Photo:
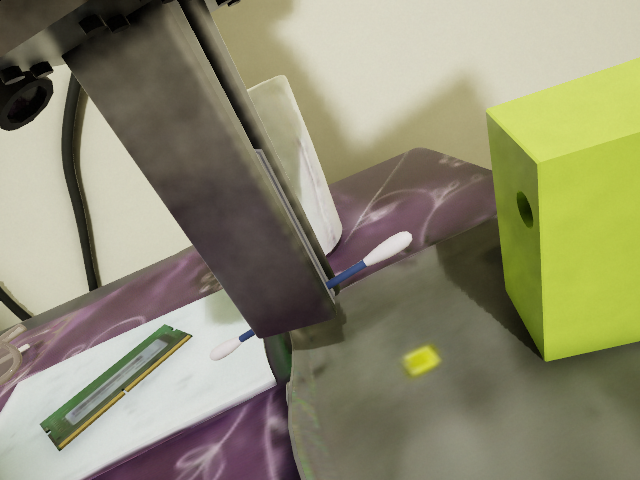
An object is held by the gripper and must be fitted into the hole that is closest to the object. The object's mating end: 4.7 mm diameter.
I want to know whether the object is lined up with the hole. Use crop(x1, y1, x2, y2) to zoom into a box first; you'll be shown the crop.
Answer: crop(210, 10, 570, 370)
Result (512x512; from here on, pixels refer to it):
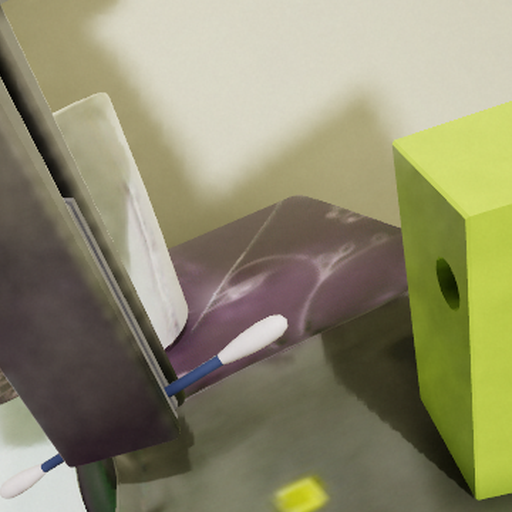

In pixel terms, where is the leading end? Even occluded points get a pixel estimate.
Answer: (286, 319)

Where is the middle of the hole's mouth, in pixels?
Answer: (447, 283)

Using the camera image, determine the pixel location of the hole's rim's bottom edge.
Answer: (456, 311)

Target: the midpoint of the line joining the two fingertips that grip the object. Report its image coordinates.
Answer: (127, 429)

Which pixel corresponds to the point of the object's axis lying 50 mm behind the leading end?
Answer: (93, 438)

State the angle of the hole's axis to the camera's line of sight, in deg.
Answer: 74 degrees

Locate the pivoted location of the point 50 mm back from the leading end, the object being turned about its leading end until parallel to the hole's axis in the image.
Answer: (43, 389)

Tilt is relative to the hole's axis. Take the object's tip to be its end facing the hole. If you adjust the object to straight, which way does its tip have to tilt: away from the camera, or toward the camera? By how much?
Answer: Away from the camera, 14 degrees

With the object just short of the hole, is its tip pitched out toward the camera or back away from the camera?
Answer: Out toward the camera

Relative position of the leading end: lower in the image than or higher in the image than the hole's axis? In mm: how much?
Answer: higher, 1.9 mm

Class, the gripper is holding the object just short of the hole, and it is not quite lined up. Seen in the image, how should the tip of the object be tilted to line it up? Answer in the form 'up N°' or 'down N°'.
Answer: down 15°

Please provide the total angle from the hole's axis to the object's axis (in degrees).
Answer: 21 degrees
